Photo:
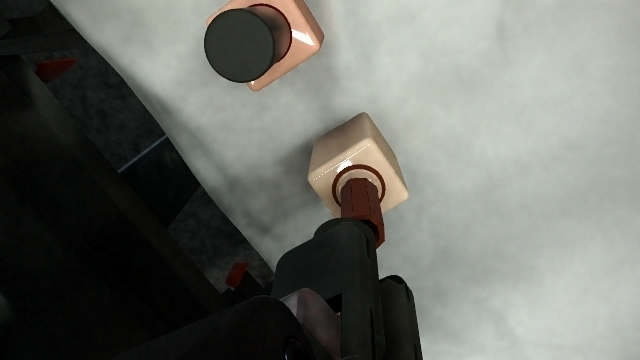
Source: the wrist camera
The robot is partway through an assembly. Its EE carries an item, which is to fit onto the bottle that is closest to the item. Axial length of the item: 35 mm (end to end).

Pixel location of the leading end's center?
(343, 241)

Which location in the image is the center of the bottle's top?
(362, 234)

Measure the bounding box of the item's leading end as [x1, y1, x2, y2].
[312, 216, 375, 264]

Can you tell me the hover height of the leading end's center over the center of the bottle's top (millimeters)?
4

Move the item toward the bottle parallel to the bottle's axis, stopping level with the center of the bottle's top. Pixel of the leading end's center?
(343, 234)

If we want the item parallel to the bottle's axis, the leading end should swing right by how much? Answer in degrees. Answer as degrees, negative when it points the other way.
-1

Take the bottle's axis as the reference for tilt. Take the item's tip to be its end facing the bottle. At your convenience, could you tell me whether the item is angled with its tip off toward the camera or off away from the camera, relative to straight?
Toward

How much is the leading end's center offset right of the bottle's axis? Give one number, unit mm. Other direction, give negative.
-5
